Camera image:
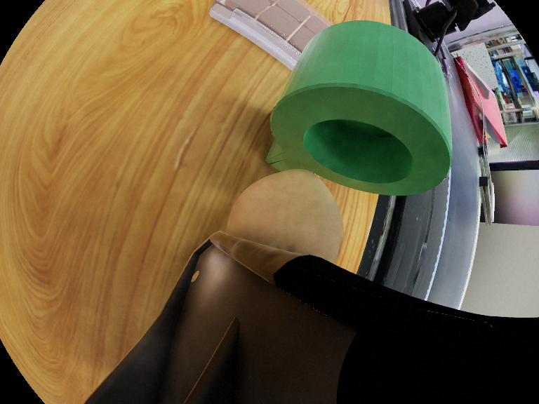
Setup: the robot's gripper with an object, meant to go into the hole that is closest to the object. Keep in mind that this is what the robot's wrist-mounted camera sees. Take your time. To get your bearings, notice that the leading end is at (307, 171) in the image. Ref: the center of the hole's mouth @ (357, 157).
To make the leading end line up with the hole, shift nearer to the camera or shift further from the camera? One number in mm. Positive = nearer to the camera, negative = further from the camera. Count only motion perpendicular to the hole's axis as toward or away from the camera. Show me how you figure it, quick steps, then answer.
Leading end at (307, 171), hole at (357, 157)
Gap along the axis ≈ 7.8 mm
Pushed straight in, it lands at (315, 149)
Its miss has a component of 5.6 px further from the camera
Scale that way ≈ 1.58 px/mm
Offset = 5.6 / 1.58 = 3.5 mm
So: 3.5
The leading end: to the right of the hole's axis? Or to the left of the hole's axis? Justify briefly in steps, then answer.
Leading end at (307, 171), hole at (357, 157)
Gap along the axis ≈ 7.8 mm
Pushed straight in, it lands at (315, 149)
Its miss has a component of 42.0 px to the left
Scale that way ≈ 3.4 px/mm
Offset = 42.0 / 3.4 = 12.4 mm
So: Left
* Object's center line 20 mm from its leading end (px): (283, 237)
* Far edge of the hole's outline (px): (346, 176)
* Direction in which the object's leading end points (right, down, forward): [0.37, -0.92, 0.14]
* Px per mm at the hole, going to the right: 3.5
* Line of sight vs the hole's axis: 61°
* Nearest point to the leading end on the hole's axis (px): (350, 181)
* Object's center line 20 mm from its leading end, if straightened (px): (283, 237)
